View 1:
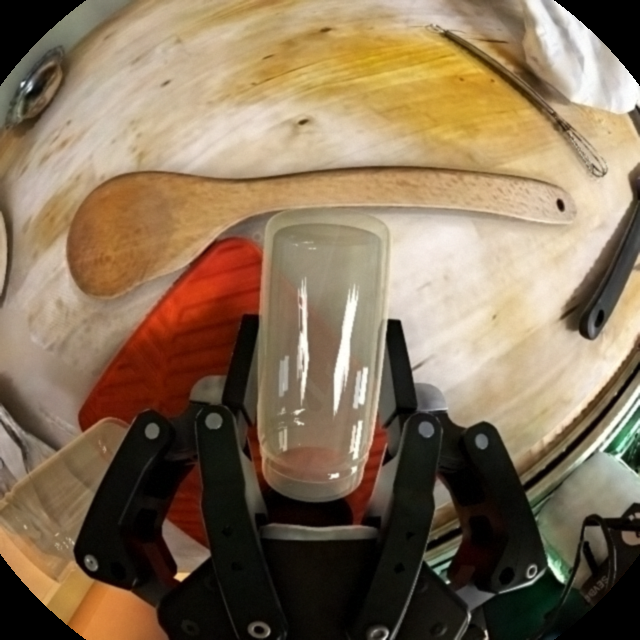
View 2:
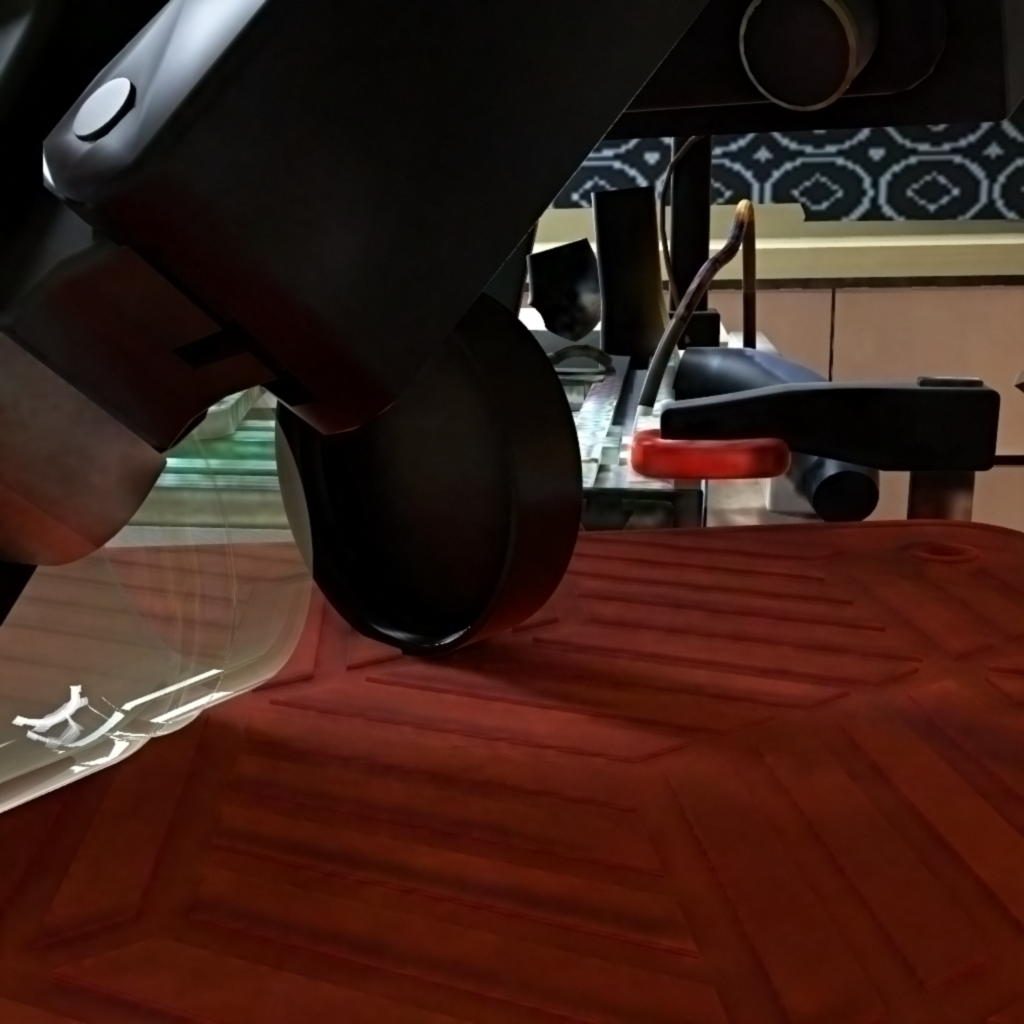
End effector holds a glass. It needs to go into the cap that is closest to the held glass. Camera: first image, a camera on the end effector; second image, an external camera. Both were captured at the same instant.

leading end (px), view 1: (312, 469)
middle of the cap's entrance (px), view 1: (304, 511)
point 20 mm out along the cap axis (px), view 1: (309, 484)
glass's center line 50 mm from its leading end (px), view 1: (320, 363)
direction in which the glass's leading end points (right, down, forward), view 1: [-0.07, 0.99, 0.10]
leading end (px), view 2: (185, 511)
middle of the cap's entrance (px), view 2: (383, 474)
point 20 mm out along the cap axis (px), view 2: (258, 500)
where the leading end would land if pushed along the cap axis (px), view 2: (383, 471)
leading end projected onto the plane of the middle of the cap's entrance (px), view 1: (304, 512)

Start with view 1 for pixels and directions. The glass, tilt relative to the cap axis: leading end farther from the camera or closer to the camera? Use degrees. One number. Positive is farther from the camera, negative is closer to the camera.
-1

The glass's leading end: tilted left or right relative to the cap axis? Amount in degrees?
right, 5 degrees

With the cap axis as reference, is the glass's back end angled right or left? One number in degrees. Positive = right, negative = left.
-5

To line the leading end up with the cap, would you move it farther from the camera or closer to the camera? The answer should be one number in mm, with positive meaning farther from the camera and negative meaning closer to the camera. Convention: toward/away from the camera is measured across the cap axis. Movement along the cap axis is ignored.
0

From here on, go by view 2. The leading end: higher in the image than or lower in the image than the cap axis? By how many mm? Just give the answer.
0 mm
